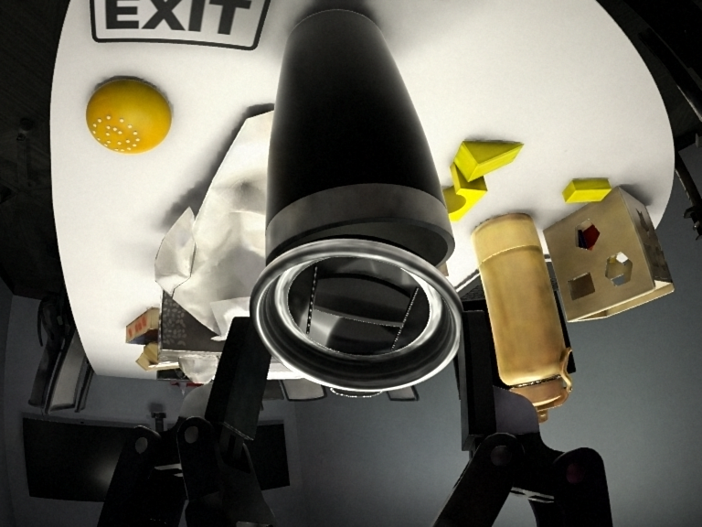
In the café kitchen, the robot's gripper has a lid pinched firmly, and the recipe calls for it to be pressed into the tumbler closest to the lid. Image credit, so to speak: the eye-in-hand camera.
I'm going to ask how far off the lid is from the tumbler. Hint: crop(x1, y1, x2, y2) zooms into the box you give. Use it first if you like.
crop(150, 20, 560, 430)
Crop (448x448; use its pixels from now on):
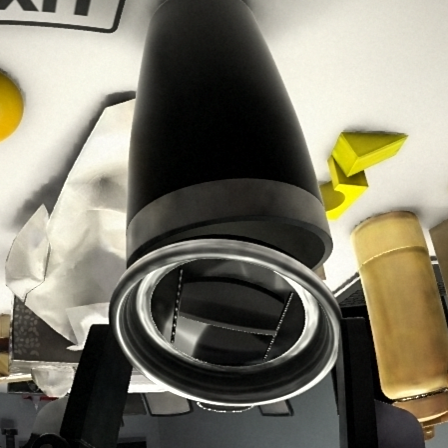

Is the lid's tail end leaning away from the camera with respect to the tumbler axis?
No

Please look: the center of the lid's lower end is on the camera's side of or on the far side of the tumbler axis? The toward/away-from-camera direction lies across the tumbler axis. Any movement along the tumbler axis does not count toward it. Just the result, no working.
Camera's side

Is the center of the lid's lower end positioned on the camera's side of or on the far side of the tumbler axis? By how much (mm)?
5 mm to the camera's side

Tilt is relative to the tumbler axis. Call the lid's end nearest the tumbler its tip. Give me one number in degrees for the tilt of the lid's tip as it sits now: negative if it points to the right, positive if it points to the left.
-10°

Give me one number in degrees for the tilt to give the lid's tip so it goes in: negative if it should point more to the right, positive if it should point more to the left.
+10°
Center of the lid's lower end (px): (227, 316)
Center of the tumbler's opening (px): (230, 266)
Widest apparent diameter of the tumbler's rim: 191 px
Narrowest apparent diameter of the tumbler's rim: 72 px
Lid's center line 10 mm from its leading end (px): (223, 340)
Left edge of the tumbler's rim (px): (137, 277)
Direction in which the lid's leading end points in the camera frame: [0.12, -0.62, 0.77]
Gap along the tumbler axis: 18 mm
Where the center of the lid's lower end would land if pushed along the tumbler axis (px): (221, 262)
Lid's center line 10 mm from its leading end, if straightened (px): (230, 347)
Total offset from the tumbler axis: 5 mm
